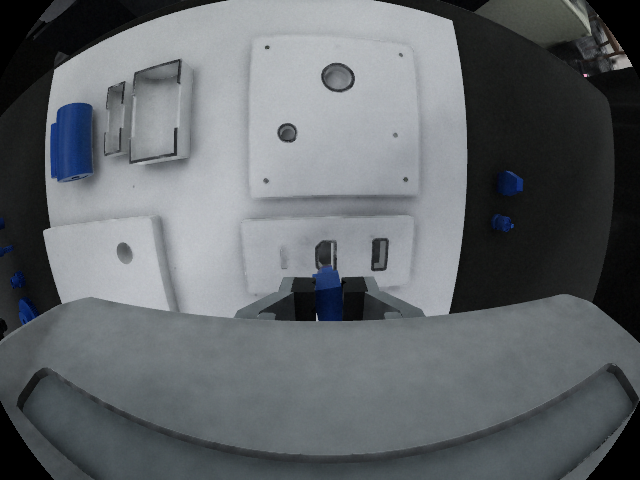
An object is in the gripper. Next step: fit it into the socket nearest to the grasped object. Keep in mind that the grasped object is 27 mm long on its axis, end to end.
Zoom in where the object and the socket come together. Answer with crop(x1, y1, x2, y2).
crop(250, 210, 370, 330)
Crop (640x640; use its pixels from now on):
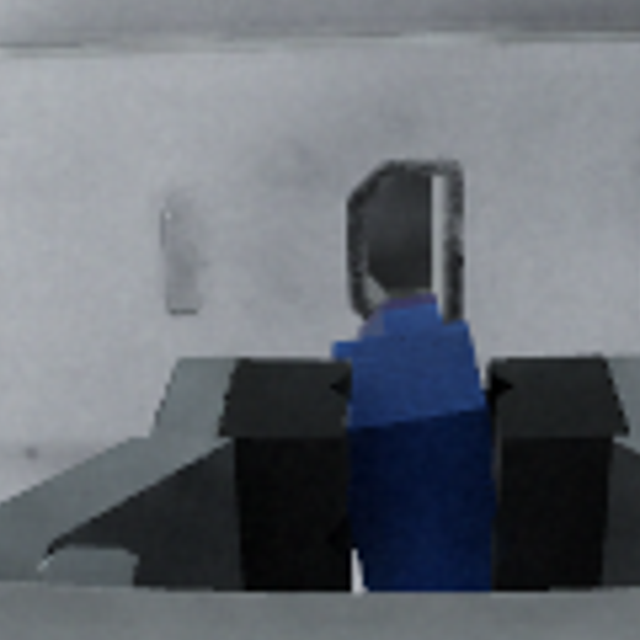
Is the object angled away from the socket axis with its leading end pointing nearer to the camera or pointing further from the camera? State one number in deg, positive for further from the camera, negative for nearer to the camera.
-1
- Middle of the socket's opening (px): (405, 250)
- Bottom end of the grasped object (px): (408, 379)
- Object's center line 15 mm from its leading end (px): (422, 453)
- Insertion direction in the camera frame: [-0.09, -0.25, 0.96]
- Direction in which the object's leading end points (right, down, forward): [-0.06, -0.29, 0.96]
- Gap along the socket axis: 34 mm
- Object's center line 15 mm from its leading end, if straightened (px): (427, 448)
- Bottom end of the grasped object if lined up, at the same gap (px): (443, 358)
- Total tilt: 3°
